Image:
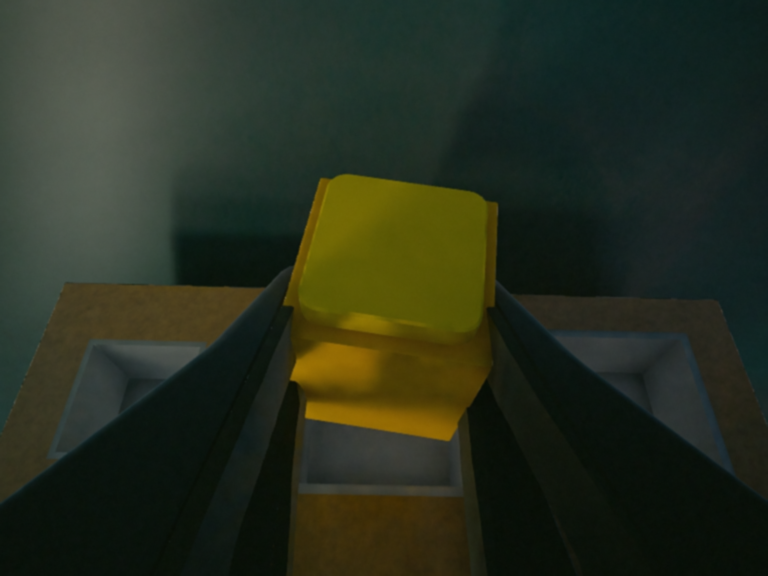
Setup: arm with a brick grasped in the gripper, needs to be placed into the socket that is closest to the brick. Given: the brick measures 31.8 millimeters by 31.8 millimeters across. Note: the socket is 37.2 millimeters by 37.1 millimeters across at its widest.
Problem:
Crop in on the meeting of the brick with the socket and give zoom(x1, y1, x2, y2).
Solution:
zoom(210, 180, 580, 550)
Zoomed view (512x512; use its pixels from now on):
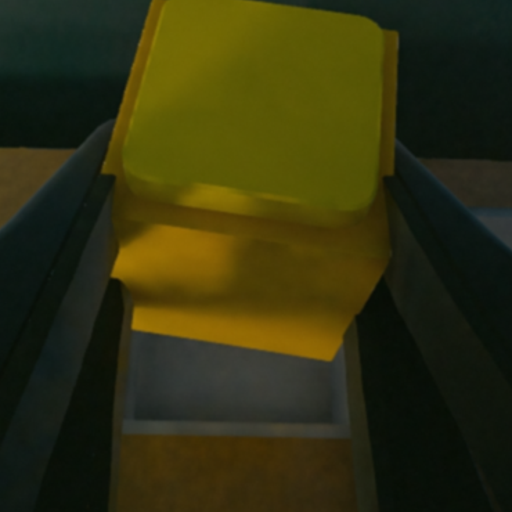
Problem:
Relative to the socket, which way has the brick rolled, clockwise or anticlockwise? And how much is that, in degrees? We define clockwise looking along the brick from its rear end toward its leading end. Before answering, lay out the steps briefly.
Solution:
Across its leading end, its midline runs from (146, 234) to (339, 264)
Matched to the socket, that would run from (144, 245) to (339, 252)
So it's rolled about 8° clockwise
So: clockwise, 8°
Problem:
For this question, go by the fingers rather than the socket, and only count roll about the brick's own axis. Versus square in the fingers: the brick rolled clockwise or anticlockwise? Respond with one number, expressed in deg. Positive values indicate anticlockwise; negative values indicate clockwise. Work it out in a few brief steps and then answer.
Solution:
Across its leading end, its midline runs from (146, 234) to (339, 264)
Square in the fingers, that would run from (144, 246) to (339, 252)
So it's rolled about 8° clockwise
So: -8
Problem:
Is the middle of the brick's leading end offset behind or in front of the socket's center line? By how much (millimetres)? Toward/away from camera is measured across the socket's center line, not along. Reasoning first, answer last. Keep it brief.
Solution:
Leading end at (242, 249), socket at (237, 307)
Gap along the axis ≈ 10.6 mm
Pushed straight in, it lands at (240, 274)
Its miss has a component of 33.4 px away from the viewer
Scale that way ≈ 5.5 px/mm
Offset = 33.4 / 5.5 = 6.1 mm
So: behind, 6.1 mm
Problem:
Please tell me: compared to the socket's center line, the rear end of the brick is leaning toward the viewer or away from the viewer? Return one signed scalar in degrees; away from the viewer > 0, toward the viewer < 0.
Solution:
0
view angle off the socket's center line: 20°
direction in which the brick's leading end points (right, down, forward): [-0.05, 0.53, 0.85]
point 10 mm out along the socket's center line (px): (239, 285)
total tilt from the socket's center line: 1°
